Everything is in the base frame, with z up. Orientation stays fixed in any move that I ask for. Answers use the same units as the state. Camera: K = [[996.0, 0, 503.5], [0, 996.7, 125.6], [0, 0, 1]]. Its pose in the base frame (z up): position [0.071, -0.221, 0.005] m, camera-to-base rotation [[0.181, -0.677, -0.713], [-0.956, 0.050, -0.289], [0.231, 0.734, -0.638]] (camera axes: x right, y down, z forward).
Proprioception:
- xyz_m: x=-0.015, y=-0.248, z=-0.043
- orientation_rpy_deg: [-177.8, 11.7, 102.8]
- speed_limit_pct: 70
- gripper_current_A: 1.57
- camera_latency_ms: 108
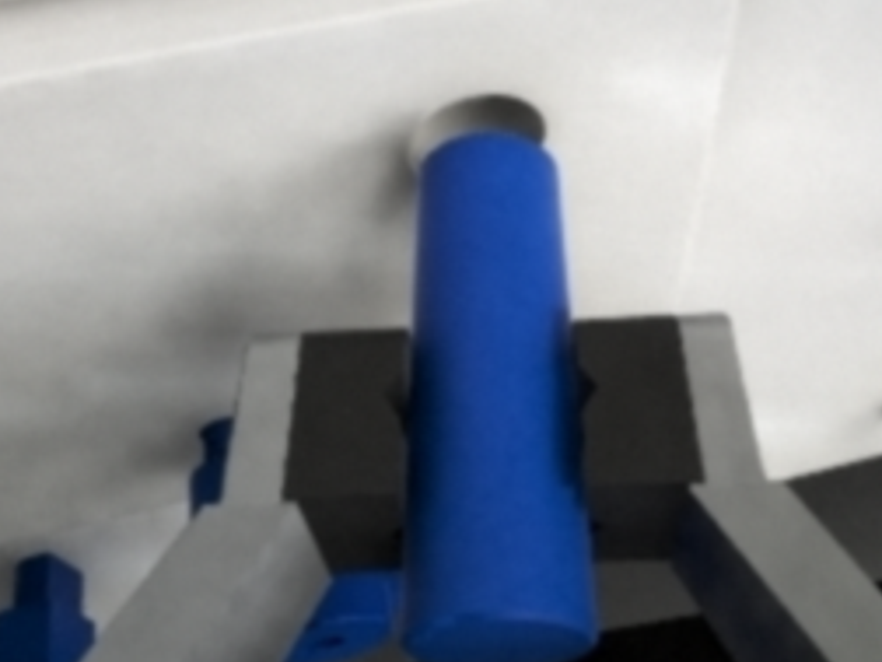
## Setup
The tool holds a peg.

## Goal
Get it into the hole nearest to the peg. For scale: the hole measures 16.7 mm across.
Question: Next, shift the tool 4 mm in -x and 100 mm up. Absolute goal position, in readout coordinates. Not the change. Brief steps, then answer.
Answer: Now at x=-0.015, y=-0.248, z=-0.043
Move by x=-0.004, y=0.000, z=0.100
x: -0.015 - 0.004 = -0.019
y: -0.248 + 0.000 = -0.248
z: -0.043 + 0.100 = 0.057
Answer: x=-0.019, y=-0.248, z=0.057
